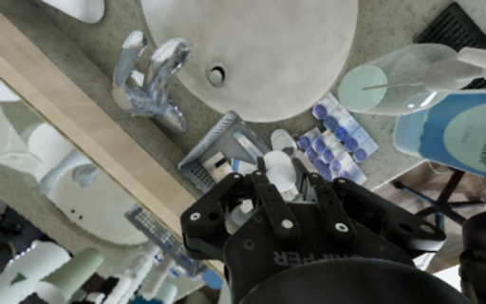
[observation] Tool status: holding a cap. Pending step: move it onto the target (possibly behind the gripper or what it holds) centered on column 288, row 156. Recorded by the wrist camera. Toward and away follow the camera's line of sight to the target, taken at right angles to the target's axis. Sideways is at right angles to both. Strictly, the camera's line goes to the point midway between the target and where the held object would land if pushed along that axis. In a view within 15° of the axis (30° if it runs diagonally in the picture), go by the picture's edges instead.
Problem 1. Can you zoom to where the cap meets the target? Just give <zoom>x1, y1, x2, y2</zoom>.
<zoom>220, 120, 320, 220</zoom>
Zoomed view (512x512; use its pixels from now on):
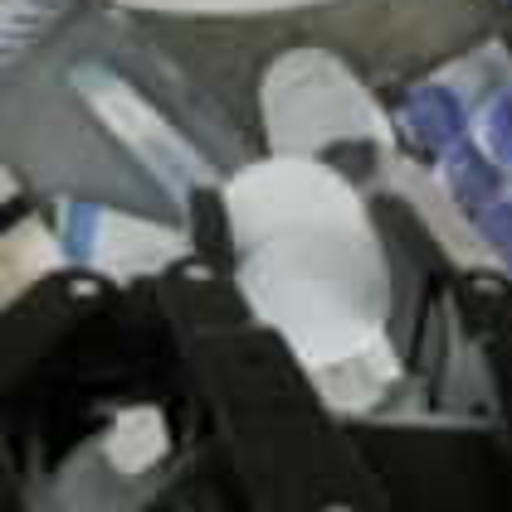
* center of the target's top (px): [352, 186]
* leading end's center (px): [284, 222]
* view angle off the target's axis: 21°
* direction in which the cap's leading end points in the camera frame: [0.07, -0.36, 0.93]
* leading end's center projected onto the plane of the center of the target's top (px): [277, 194]
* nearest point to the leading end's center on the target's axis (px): [366, 214]
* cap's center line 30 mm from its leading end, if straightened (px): [296, 278]
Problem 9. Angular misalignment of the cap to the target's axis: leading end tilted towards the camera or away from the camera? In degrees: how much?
towards, 5°
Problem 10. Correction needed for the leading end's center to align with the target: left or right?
right
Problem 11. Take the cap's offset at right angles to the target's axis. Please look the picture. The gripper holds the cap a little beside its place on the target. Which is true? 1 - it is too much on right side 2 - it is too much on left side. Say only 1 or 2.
2
